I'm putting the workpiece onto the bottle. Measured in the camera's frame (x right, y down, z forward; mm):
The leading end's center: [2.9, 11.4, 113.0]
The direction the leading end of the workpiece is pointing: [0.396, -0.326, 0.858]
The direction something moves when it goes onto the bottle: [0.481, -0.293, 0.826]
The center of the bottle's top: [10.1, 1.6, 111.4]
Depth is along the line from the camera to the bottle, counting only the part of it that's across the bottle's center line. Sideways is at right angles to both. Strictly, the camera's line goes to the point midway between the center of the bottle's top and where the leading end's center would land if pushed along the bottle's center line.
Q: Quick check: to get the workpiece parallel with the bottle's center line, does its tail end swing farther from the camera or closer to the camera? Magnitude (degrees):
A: farther, 3 deg
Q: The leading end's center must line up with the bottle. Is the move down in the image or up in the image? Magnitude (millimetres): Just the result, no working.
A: up, 3.1 mm
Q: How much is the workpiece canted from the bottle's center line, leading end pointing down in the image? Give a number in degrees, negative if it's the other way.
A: -5
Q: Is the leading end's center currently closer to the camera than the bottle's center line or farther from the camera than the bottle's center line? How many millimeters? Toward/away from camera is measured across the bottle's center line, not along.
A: farther, 10.7 mm
